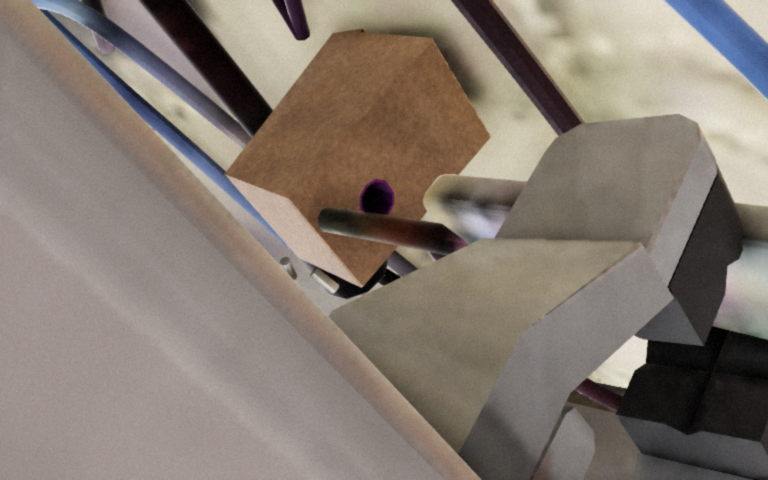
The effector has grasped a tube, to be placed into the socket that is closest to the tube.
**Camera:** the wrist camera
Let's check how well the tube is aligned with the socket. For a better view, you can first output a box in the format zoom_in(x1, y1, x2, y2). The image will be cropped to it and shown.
zoom_in(200, 140, 440, 380)
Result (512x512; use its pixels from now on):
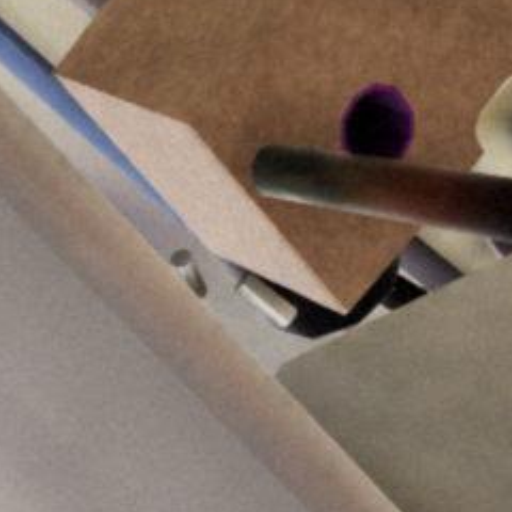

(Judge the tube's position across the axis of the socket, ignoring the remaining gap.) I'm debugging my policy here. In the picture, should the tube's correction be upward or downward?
Upward

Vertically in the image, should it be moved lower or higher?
Higher

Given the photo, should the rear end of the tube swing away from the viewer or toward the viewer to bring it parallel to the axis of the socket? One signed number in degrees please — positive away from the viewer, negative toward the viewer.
2

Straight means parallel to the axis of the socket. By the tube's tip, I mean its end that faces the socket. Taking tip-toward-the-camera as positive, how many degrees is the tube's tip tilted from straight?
-2 degrees

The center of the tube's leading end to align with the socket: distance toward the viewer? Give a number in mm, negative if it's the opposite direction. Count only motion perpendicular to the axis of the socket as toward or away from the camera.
-12.8

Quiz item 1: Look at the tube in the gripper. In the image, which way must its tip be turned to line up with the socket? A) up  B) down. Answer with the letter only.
A

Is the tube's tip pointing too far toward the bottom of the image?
Yes
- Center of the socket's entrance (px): (378, 128)
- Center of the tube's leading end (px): (272, 169)
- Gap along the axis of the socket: 3.4 mm
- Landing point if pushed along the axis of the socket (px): (253, 161)
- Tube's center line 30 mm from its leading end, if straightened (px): (475, 248)
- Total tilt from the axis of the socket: 6°
